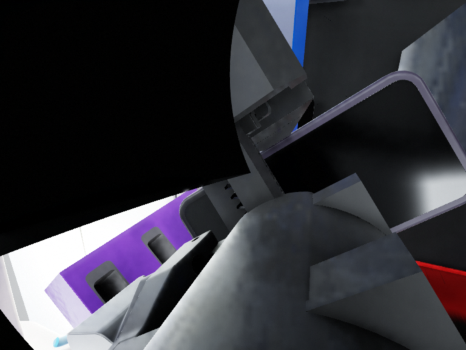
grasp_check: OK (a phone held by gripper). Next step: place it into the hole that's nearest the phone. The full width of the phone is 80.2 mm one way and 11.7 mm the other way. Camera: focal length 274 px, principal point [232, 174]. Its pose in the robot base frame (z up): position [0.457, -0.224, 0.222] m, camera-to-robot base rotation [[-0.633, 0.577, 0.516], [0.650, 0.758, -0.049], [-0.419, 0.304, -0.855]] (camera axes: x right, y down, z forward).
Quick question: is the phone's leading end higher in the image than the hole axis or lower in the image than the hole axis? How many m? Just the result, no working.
0.0106 m higher
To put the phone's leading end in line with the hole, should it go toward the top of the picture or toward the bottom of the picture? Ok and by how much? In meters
0.0106 m down
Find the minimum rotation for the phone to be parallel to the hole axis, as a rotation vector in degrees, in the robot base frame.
[0, 14, 9]
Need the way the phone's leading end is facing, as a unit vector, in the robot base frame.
[0.96, -0.17, 0.23]
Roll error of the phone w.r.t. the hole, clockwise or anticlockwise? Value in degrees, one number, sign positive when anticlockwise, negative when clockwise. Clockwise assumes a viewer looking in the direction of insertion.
0
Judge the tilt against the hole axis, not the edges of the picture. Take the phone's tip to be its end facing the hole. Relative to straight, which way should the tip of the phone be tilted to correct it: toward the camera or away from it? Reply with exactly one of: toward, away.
away
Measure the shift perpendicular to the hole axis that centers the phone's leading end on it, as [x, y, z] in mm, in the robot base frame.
[0.2, 10.9, -0.8]
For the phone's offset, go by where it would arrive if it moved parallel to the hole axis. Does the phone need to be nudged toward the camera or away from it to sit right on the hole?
Away from it
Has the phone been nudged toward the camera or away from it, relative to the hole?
Toward it
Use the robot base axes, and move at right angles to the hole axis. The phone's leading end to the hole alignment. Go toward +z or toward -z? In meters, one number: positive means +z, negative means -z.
-0.0008
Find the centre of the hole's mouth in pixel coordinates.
[188, 280]
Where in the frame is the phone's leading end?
[204, 252]
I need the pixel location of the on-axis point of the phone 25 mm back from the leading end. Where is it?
[233, 237]
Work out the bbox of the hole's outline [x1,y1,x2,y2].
[145, 232, 228, 333]
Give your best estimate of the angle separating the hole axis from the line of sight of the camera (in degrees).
39
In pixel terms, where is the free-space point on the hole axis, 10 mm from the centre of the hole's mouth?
[195, 276]
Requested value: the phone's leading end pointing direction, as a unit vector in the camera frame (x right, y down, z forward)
[-0.82, 0.49, 0.30]
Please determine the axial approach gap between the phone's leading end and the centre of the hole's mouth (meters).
0.0336
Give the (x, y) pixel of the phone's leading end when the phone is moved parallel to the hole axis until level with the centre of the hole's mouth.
[178, 270]
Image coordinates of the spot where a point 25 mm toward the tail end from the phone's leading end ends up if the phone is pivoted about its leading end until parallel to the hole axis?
[227, 236]
